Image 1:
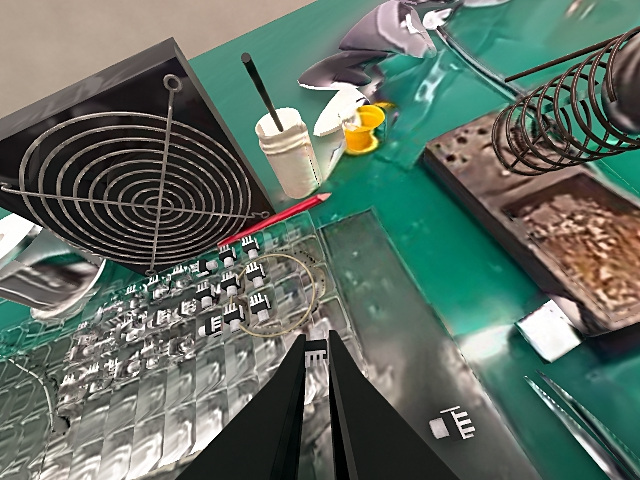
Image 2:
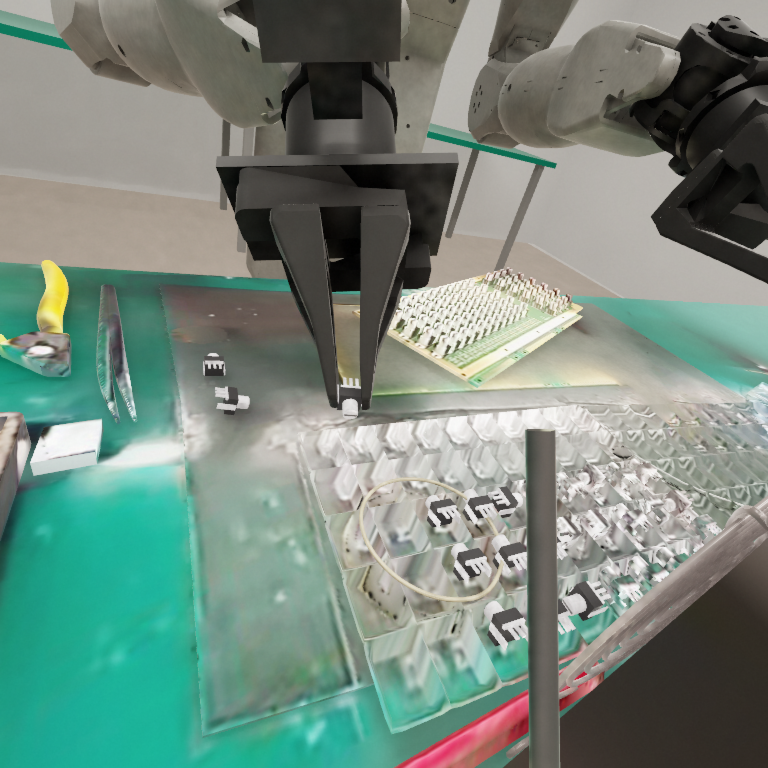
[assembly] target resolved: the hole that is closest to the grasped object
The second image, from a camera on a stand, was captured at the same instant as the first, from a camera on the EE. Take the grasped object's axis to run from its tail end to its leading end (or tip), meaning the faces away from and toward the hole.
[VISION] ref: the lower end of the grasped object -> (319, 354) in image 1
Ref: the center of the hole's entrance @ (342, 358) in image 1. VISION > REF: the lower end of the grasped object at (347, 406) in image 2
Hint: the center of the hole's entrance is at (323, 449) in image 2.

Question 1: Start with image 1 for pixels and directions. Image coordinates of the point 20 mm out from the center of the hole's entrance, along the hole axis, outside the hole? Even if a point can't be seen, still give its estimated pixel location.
(335, 352)

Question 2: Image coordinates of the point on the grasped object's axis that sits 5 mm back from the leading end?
(317, 349)

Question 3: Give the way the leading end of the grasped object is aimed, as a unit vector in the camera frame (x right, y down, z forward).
[0.21, 0.70, 0.68]

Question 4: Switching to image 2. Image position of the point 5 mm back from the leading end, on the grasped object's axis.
(349, 399)

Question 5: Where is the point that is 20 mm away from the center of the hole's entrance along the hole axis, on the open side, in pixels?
(331, 415)

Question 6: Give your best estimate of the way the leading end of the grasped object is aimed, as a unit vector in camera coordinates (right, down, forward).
[-0.22, 0.66, 0.72]

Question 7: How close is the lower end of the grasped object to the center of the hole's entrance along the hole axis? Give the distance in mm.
25.3 mm

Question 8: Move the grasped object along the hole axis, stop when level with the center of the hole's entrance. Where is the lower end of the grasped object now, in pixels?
(337, 449)

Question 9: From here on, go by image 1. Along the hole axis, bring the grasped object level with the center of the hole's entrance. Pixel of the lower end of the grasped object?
(331, 360)

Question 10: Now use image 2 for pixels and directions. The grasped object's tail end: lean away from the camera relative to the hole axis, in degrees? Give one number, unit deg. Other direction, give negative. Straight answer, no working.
-13

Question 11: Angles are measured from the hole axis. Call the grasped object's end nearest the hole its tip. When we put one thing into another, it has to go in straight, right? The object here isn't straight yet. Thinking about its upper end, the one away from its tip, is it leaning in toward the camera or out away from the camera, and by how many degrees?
In toward the camera, 13 degrees.

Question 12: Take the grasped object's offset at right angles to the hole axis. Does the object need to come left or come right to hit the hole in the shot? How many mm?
Left, 6.1 mm

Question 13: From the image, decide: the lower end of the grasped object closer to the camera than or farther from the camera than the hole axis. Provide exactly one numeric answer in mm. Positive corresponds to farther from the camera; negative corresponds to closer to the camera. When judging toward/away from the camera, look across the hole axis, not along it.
1.8

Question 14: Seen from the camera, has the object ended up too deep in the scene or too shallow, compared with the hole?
Too deep

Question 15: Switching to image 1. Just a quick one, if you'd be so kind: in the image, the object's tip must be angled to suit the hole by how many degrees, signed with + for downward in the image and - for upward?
-13°
